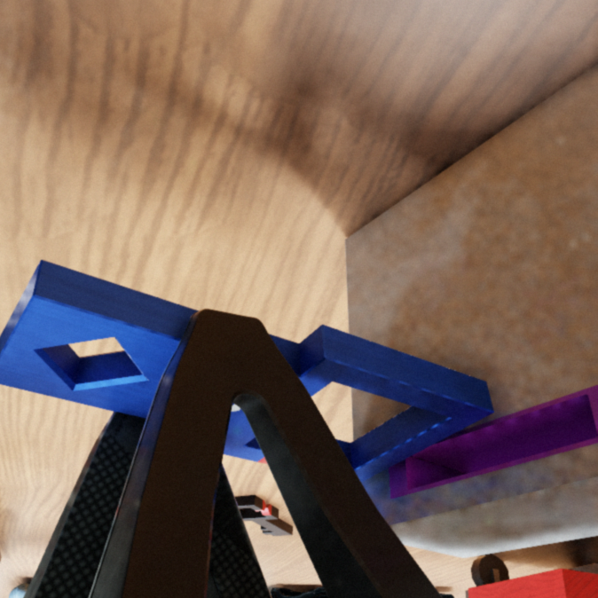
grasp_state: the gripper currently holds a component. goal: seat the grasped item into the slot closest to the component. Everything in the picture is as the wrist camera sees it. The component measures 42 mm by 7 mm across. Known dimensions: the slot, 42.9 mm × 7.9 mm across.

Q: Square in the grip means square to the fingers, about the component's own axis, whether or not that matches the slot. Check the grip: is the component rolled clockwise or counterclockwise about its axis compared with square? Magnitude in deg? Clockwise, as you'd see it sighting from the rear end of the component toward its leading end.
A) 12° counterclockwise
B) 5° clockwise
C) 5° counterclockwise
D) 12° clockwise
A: C
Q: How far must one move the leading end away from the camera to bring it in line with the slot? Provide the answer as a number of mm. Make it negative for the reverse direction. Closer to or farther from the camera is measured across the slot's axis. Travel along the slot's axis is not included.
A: -17.1
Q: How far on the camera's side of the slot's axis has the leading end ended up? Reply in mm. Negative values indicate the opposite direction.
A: -17.1
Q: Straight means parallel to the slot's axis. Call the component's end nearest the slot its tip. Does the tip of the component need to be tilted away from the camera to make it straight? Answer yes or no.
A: yes
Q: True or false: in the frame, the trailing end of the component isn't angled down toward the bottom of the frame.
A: False
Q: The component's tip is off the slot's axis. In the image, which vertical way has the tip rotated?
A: Up
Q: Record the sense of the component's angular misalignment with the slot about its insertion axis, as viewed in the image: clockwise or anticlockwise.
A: anticlockwise
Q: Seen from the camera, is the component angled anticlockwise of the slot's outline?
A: Yes
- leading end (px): [416, 437]
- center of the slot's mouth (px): [488, 446]
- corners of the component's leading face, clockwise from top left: [354, 456], [487, 380], [495, 412], [357, 484]
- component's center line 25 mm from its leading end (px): [322, 410]
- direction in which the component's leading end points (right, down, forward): [0.85, 0.30, 0.43]
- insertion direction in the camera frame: [0.81, 0.33, 0.49]
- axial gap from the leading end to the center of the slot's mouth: 1.7 mm
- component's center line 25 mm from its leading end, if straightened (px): [328, 407]
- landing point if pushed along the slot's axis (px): [422, 439]
